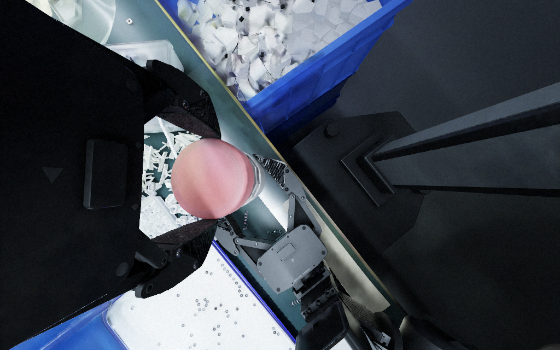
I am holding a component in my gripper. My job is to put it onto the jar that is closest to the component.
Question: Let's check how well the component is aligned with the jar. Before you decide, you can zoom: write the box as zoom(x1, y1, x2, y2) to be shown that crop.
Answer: zoom(160, 130, 280, 250)
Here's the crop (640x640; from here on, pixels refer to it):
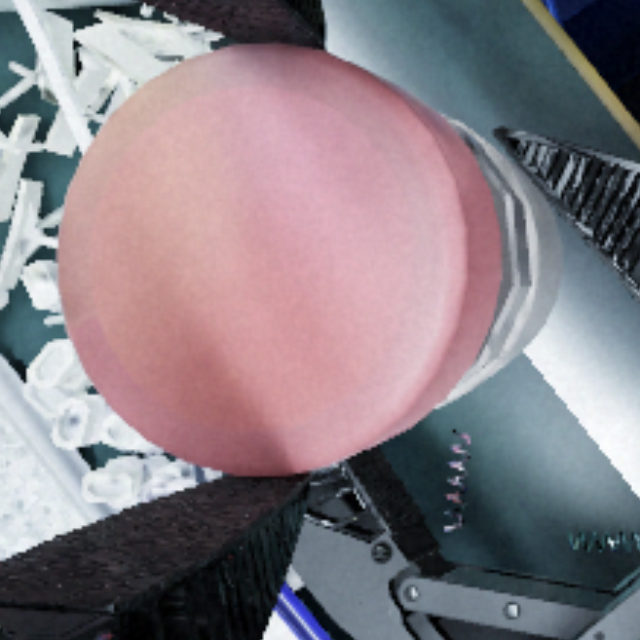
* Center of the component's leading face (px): [317, 259]
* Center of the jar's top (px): [351, 258]
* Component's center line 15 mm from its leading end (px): [281, 258]
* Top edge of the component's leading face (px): [327, 68]
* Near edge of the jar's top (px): [520, 267]
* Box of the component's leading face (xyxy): [141, 70, 502, 451]
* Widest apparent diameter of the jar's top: 339 px
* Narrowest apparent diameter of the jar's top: 330 px
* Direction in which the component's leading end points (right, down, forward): [0.13, 0.03, 0.99]
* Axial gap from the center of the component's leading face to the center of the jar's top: 6.5 mm
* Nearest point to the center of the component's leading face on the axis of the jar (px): [342, 258]
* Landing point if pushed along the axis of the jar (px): [327, 259]
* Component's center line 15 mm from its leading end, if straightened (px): [291, 258]
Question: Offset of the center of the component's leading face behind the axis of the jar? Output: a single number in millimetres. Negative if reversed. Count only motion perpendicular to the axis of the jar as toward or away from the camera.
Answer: 5.1
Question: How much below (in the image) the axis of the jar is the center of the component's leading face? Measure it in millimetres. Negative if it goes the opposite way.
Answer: 0.5
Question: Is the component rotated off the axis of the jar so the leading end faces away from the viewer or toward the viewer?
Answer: Toward
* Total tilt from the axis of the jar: 8°
